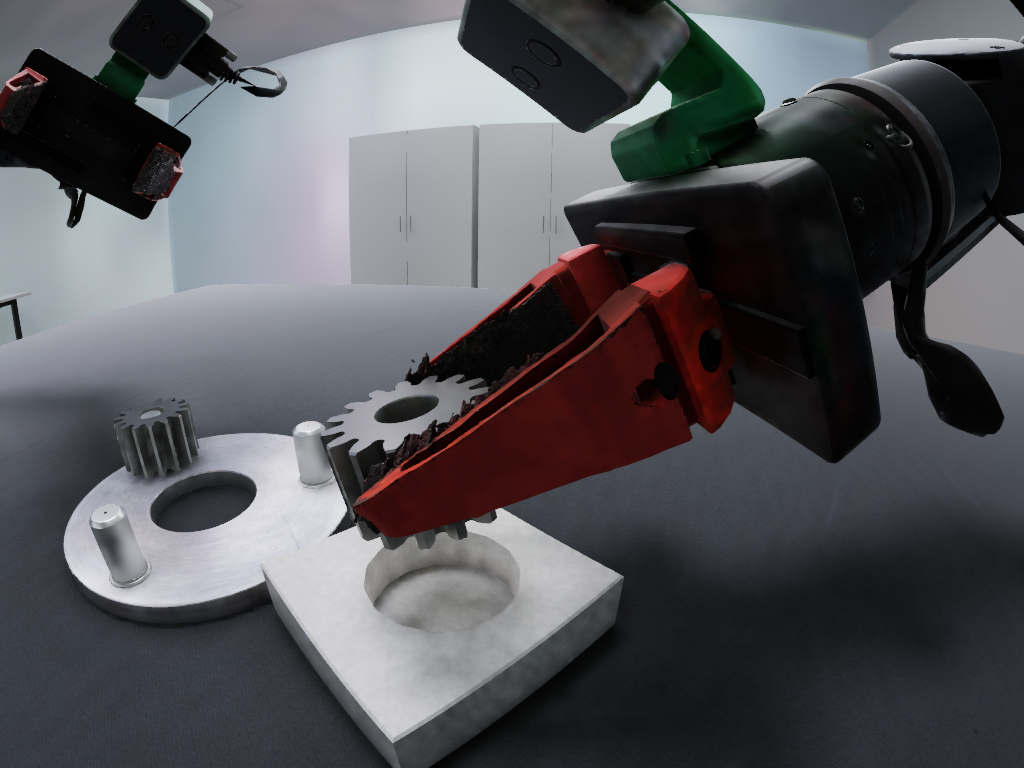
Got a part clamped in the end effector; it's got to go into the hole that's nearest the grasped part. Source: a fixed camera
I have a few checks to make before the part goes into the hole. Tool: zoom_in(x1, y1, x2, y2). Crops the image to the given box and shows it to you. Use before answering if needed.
zoom_in(230, 330, 640, 740)
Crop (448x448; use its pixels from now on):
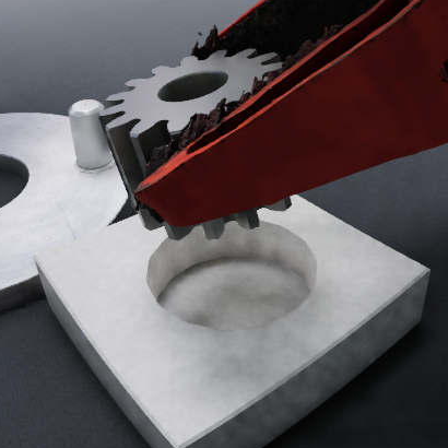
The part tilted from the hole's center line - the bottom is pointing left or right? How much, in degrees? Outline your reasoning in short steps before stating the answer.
Bottom at (221, 183)
20 mm back along its center line: (198, 107)
If it were straight, that would be at (217, 105)
The difference has a component of 18.5 px left
At about 4.61 px/mm, that's 18.5 / 4.61 = 4.0 mm
Its tail end leans asin(4.0 / 20) = 12° that way, so its bottom points right
So: 12 degrees right
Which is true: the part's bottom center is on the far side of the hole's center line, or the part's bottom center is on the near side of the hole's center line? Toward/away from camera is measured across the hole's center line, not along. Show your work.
Bottom at (221, 183), hole at (231, 267)
Gap along the axis ≈ 27.9 mm
Pushed straight in, it lands at (228, 273)
Its miss has a component of 6.1 px to the near side
Scale that way ≈ 2.49 px/mm
Offset = 6.1 / 2.49 = 2.4 mm
So: Near side
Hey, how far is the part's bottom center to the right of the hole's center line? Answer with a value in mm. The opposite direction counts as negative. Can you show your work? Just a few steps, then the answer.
Bottom at (221, 183), hole at (231, 267)
Gap along the axis ≈ 27.9 mm
Pushed straight in, it lands at (228, 273)
Its miss has a component of 3.1 px left
Scale that way ≈ 3.84 px/mm
Offset = 3.1 / 3.84 = 0.8 mm
So: -0.8
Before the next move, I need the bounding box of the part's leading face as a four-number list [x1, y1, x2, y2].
[135, 138, 311, 242]
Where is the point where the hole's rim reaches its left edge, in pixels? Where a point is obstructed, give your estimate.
(146, 270)
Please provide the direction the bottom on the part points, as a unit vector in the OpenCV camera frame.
[0.18, 0.92, 0.34]
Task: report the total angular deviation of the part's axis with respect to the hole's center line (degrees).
12
